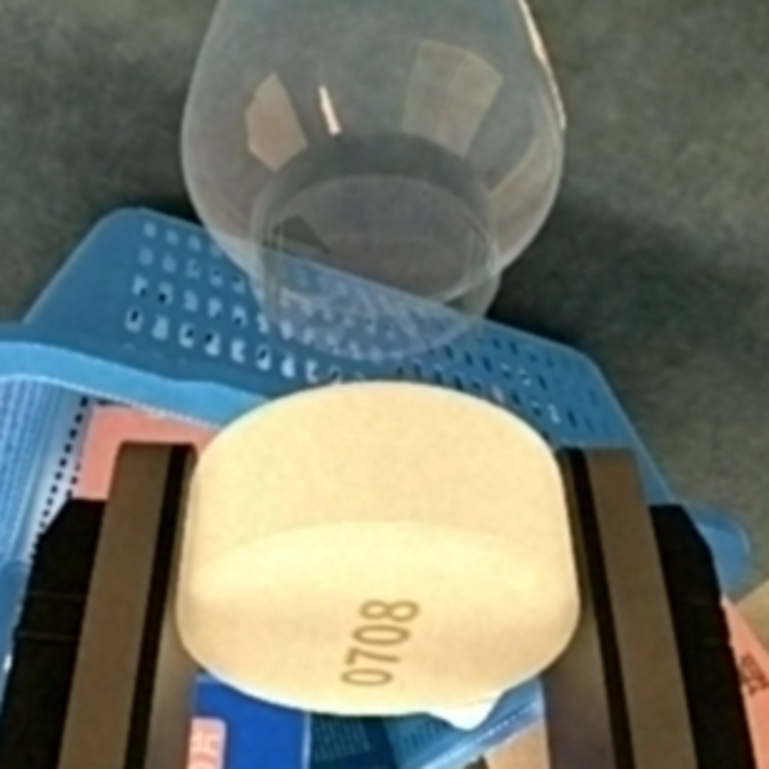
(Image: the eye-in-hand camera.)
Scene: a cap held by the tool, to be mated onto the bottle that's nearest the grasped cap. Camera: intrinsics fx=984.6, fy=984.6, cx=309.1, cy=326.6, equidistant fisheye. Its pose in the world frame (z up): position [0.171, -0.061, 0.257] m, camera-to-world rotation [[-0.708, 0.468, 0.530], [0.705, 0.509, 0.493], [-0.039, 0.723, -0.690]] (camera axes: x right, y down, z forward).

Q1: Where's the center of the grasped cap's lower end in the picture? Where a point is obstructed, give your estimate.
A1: (375, 494)

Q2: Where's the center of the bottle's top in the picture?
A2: (375, 316)

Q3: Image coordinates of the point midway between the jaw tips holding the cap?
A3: (374, 547)

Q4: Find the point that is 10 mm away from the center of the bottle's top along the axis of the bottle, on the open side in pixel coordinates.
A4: (375, 375)

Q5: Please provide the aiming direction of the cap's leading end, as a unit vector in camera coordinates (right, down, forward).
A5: [0.03, -0.72, 0.69]

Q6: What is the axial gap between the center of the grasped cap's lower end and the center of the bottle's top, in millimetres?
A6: 34.5

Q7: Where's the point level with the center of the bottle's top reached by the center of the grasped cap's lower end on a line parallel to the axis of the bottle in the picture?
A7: (373, 255)

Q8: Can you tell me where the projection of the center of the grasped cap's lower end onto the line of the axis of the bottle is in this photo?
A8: (376, 548)

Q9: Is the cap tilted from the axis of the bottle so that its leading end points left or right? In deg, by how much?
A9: 1 degree left

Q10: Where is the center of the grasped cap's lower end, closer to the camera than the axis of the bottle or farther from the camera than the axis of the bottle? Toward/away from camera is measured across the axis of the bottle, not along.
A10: closer

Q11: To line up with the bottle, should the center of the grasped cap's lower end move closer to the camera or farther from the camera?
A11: farther

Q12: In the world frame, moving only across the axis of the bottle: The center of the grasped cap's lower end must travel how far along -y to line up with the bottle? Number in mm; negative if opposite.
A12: -7.9

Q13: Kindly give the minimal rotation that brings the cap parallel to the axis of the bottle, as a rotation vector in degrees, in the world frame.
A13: [0, 1, 0]

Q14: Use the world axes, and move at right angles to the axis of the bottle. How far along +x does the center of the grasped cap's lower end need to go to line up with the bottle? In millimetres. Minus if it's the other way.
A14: 6.9

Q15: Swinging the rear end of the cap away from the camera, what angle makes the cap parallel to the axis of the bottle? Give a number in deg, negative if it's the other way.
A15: 0

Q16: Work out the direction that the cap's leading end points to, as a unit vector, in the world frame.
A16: [0.01, -0.01, -1.00]
